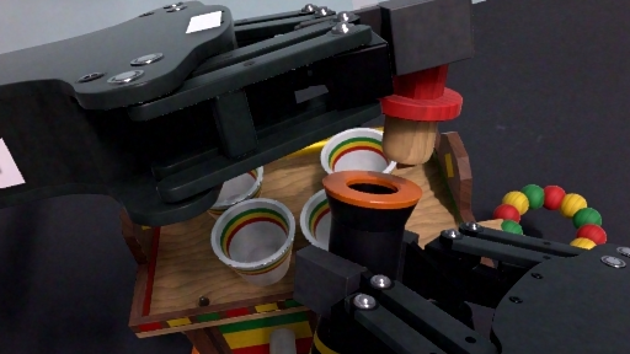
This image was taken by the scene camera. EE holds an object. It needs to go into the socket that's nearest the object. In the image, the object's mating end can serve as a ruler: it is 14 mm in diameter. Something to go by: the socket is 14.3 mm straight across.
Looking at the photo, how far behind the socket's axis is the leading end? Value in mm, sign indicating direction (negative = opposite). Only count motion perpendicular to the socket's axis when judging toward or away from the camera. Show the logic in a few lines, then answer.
Leading end at (405, 155), socket at (372, 184)
Gap along the axis ≈ 8.9 mm
Pushed straight in, it lands at (401, 186)
Its miss has a component of 1.9 px away from the viewer
Scale that way ≈ 1.07 px/mm
Offset = 1.9 / 1.07 = 1.8 mm
Final answer: 1.8

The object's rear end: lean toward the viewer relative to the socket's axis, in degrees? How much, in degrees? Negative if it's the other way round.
8

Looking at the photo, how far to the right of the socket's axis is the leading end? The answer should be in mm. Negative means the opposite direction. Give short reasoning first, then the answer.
Leading end at (405, 155), socket at (372, 184)
Gap along the axis ≈ 8.9 mm
Pushed straight in, it lands at (401, 186)
Its miss has a component of 29.0 px to the right
Scale that way ≈ 3.62 px/mm
Offset = 29.0 / 3.62 = 8.0 mm
Final answer: 8.0

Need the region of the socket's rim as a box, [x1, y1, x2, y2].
[346, 176, 398, 193]

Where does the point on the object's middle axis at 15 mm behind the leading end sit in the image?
(413, 103)

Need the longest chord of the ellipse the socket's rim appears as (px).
53

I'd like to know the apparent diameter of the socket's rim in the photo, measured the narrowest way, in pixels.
16

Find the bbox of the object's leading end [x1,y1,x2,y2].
[381, 146, 430, 165]

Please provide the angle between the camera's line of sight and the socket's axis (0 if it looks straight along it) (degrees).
72

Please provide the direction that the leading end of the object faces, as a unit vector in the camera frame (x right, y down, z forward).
[-0.07, 0.90, 0.43]

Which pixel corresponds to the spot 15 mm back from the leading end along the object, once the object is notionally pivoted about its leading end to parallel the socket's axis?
(413, 101)
